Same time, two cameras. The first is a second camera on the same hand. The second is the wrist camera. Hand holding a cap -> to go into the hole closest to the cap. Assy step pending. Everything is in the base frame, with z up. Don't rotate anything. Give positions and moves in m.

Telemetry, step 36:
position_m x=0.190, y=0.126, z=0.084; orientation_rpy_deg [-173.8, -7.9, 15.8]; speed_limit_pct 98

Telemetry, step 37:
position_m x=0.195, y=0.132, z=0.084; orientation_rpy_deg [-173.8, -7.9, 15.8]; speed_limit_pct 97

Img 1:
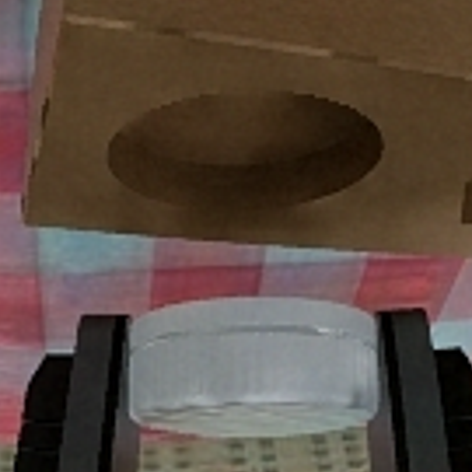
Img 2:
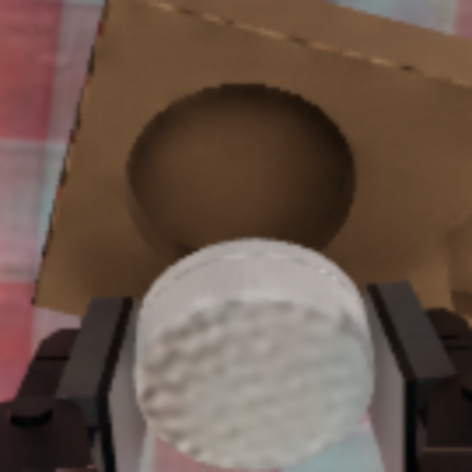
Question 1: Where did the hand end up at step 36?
x=0.190, y=0.126, z=0.084
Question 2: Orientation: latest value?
[-173.8, -7.9, 15.8]
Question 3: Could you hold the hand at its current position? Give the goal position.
x=0.195, y=0.132, z=0.084
